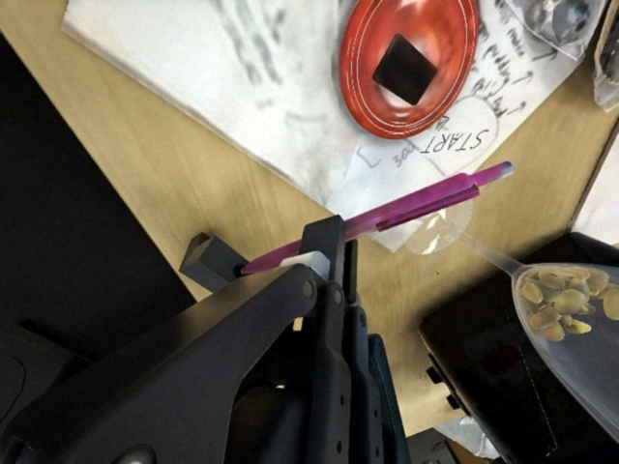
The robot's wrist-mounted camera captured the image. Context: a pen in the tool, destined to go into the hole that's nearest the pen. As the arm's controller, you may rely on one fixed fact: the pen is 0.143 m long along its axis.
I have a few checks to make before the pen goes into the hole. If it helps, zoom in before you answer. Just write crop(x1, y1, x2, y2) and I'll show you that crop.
crop(190, 230, 290, 330)
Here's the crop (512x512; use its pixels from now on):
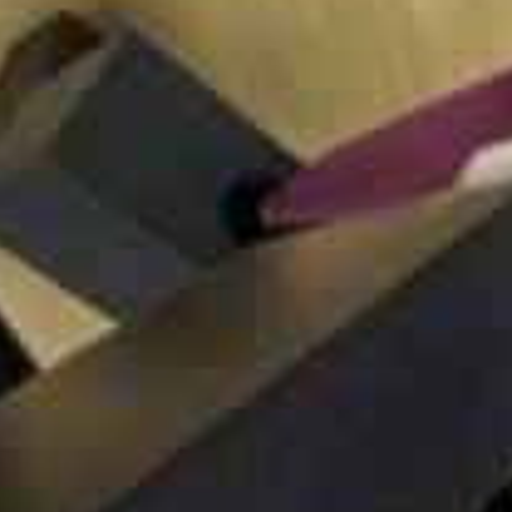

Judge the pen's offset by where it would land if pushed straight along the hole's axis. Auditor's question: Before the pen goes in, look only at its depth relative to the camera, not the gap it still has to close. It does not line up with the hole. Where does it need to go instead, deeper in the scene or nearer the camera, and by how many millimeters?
Deeper in the scene, 8 mm

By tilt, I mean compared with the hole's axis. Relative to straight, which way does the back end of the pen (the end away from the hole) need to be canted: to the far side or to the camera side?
Camera side

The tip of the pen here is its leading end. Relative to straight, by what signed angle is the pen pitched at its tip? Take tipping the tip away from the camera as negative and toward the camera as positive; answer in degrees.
+12°

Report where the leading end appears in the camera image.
(267, 215)

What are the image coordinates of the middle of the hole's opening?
(262, 216)

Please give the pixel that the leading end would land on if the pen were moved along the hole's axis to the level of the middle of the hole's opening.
(212, 236)
